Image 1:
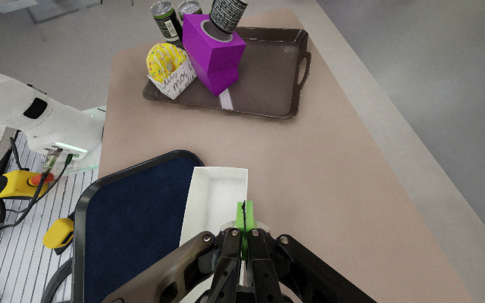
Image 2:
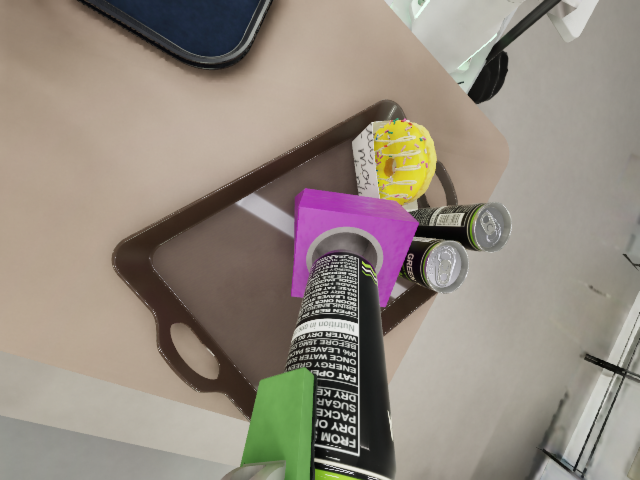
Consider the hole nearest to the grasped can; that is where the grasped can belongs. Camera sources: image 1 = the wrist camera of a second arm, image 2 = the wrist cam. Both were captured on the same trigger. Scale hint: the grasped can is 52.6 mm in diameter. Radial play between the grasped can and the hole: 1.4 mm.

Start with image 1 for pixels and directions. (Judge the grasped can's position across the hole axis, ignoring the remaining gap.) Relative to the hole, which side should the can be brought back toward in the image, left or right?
Left
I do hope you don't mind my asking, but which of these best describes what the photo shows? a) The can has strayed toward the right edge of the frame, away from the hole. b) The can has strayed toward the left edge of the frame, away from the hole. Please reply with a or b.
a
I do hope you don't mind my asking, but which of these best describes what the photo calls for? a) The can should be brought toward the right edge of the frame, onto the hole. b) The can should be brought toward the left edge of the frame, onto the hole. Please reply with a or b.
b
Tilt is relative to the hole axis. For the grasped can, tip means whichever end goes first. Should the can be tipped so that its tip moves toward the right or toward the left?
Its tip should move toward the right.
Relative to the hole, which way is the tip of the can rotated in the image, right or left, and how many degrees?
Left, 11 degrees
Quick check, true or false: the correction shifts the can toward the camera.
True
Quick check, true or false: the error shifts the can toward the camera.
False
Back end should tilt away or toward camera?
toward
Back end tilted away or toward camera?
away
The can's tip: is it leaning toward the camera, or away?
toward
